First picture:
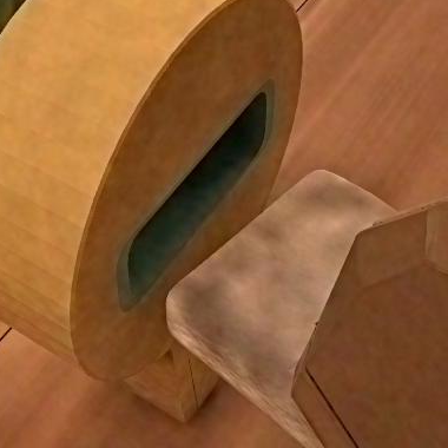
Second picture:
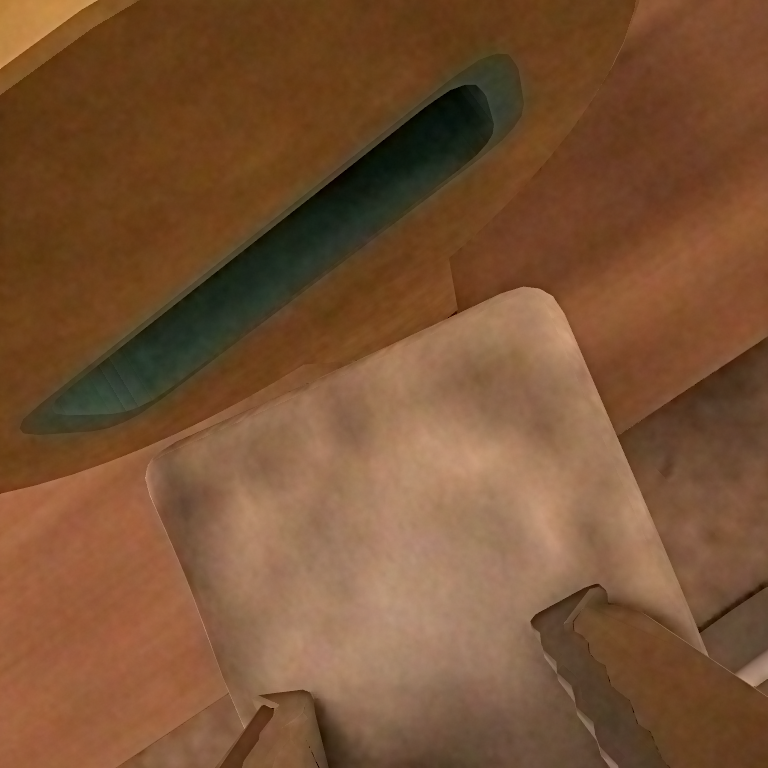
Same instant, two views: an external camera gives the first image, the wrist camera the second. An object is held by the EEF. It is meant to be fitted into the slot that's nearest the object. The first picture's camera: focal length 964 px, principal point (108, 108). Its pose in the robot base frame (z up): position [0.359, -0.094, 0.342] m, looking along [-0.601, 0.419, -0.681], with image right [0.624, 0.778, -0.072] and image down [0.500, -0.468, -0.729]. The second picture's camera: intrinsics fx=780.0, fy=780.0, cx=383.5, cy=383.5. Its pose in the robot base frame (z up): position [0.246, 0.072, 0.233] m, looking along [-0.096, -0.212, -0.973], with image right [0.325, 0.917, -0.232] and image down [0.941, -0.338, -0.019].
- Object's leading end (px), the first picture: (242, 240)
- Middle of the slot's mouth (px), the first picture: (202, 190)
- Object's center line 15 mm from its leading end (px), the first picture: (281, 269)
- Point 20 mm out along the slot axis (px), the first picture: (260, 217)
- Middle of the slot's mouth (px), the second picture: (277, 270)
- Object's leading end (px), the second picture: (339, 370)
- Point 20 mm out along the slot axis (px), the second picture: (349, 380)
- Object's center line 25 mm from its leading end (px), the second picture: (399, 515)
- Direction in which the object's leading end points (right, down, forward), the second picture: [-0.38, -0.92, 0.09]
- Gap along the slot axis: 15.9 mm
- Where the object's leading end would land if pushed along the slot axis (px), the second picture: (287, 291)
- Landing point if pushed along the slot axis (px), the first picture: (197, 218)
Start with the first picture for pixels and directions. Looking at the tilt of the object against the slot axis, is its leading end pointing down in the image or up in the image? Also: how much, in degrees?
Up, 9.8°
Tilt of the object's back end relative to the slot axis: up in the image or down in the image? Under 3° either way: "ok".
Down
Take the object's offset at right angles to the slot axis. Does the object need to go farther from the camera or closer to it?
Closer to the camera, by 6.8 mm.
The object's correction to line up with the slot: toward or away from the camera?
Toward
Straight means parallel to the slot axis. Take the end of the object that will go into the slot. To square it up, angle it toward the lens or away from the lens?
Toward the lens
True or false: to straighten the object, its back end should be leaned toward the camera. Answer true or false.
false
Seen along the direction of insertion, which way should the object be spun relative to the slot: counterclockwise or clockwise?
It should be spun clockwise.
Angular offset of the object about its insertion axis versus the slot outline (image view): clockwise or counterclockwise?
counterclockwise
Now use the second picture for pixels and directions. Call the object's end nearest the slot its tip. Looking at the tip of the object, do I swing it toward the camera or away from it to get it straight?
Away
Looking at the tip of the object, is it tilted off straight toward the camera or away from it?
Toward
